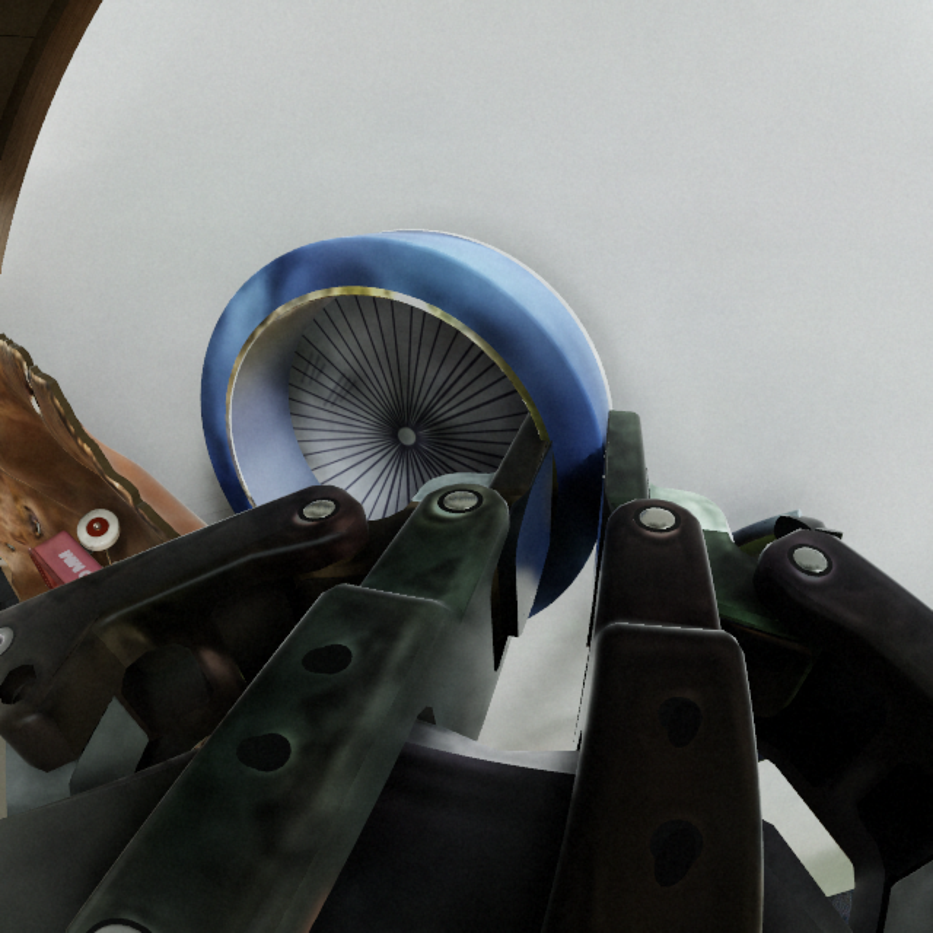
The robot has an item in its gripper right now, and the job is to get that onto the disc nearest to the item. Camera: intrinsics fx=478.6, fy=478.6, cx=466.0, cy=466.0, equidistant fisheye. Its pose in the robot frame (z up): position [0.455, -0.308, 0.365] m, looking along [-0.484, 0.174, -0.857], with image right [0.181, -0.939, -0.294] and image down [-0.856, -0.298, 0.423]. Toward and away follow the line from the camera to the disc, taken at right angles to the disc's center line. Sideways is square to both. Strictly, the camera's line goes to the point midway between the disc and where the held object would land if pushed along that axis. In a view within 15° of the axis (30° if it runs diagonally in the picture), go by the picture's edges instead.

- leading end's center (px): (411, 429)
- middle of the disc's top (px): (405, 437)
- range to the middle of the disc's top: 12.3 cm
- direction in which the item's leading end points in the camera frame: [0.29, -0.48, 0.83]
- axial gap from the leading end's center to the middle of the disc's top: 0.0033 m
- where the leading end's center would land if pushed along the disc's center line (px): (416, 424)
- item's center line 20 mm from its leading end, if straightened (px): (374, 463)
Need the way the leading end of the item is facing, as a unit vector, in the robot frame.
[0.06, 0.02, -1.00]
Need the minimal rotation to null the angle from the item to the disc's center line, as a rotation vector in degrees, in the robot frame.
[-1, 3, 0]
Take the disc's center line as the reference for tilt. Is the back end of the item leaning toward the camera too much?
No
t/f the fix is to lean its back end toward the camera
true
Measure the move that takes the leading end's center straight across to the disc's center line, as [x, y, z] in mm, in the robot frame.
[-4.3, 2.5, 0.0]
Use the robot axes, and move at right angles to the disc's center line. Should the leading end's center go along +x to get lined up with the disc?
no
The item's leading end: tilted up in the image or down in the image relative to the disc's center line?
up
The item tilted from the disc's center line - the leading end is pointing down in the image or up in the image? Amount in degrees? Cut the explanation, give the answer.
up, 3°
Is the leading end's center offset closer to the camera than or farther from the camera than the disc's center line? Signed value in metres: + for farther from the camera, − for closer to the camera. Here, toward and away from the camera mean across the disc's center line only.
-0.0049
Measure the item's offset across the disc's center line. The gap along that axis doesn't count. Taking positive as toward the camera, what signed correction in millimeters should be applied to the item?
-4.9 mm
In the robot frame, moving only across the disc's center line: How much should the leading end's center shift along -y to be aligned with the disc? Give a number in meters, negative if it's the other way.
-0.0025
